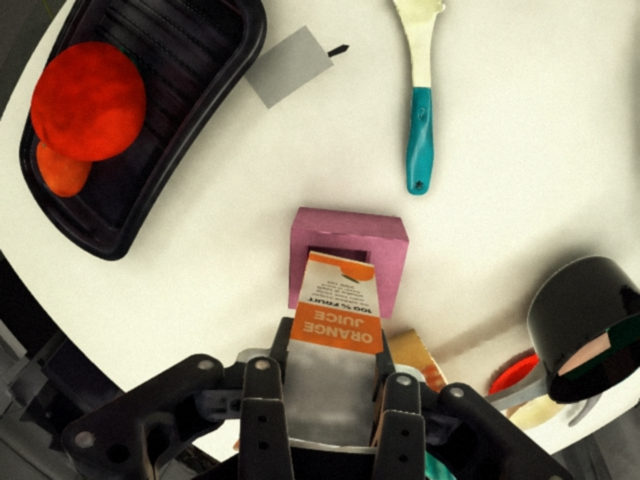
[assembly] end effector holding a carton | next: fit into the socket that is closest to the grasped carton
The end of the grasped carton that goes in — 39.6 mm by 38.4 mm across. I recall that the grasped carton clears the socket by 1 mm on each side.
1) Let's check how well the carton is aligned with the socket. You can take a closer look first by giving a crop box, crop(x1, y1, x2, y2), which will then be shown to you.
crop(220, 210, 490, 480)
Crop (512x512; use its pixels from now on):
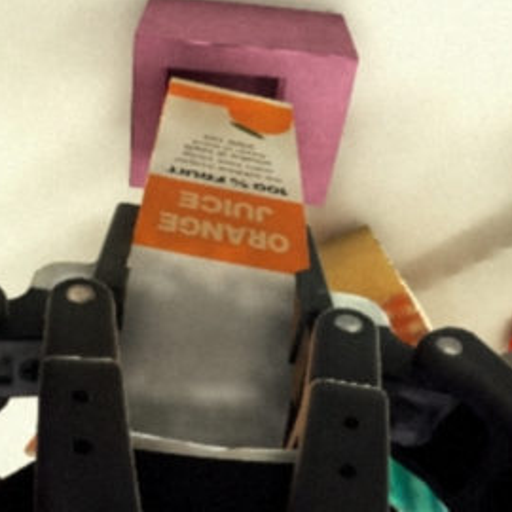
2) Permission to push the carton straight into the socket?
Not yet. Twist the carton 8.1° anticlockwise, as seen from its back end. Then push it straight in.
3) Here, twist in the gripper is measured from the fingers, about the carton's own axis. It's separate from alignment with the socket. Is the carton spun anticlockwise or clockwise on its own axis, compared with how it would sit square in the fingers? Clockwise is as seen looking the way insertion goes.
Clockwise
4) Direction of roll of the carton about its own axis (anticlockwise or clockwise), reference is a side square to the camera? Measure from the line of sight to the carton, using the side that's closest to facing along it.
Clockwise
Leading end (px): (216, 141)
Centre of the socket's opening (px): (217, 126)
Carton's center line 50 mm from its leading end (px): (206, 252)
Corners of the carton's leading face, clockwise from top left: (170, 75), (291, 104), (257, 198), (147, 174)
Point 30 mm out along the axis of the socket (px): (213, 182)
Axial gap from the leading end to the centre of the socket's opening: 9.2 mm
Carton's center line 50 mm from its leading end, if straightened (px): (207, 251)
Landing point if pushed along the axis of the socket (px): (217, 126)
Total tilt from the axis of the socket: 0.2°
